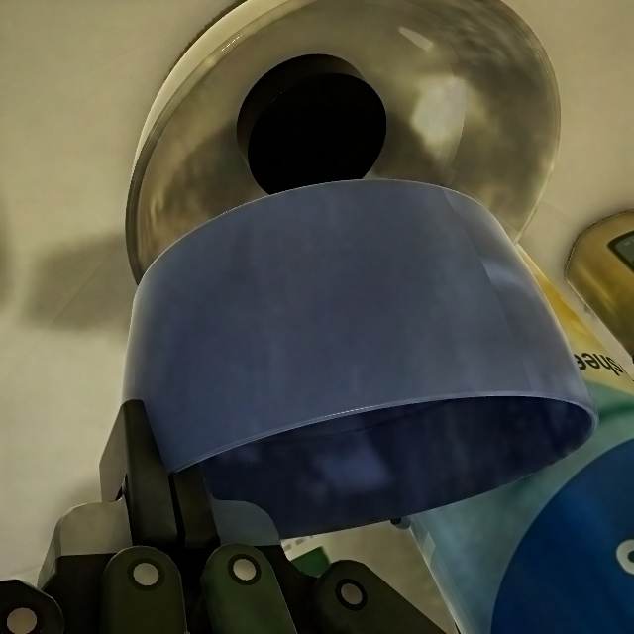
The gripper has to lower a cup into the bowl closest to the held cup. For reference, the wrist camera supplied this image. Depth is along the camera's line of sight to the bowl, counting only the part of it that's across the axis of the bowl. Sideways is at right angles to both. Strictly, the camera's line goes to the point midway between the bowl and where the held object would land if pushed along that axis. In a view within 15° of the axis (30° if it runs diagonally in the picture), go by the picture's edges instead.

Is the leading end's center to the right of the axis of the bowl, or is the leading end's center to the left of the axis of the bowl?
left
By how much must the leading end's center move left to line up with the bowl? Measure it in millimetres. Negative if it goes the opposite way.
-20
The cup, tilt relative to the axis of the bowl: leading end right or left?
right
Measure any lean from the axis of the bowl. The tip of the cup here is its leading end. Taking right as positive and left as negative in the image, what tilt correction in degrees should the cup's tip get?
-15.1°
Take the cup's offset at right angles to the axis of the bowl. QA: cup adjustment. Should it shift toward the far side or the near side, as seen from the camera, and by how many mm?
Far side, 19 mm
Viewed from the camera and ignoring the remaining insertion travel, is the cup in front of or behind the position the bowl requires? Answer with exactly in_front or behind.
in_front
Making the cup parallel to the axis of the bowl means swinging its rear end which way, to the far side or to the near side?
near side
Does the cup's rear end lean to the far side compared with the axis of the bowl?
yes
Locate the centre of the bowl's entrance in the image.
(358, 211)
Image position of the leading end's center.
(321, 289)
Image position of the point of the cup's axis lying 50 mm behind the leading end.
(362, 478)
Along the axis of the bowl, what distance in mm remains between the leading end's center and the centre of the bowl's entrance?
37 mm
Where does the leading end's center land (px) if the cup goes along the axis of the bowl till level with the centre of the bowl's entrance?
(276, 206)
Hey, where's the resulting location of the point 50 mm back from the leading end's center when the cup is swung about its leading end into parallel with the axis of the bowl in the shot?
(403, 441)
